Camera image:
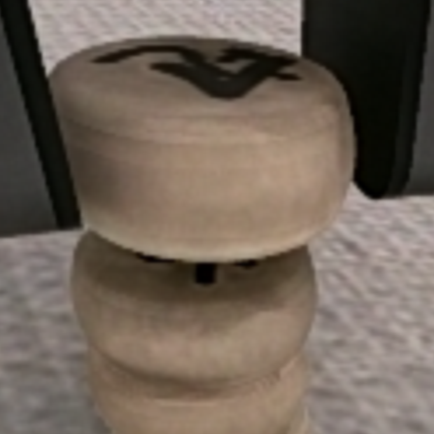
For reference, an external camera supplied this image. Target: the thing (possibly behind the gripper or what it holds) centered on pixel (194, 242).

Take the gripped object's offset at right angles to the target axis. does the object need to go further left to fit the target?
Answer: yes
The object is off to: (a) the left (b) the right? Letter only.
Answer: b
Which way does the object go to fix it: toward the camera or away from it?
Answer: Away from the camera, 5.2 mm.
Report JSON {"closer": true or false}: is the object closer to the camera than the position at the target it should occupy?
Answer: {"closer": true}
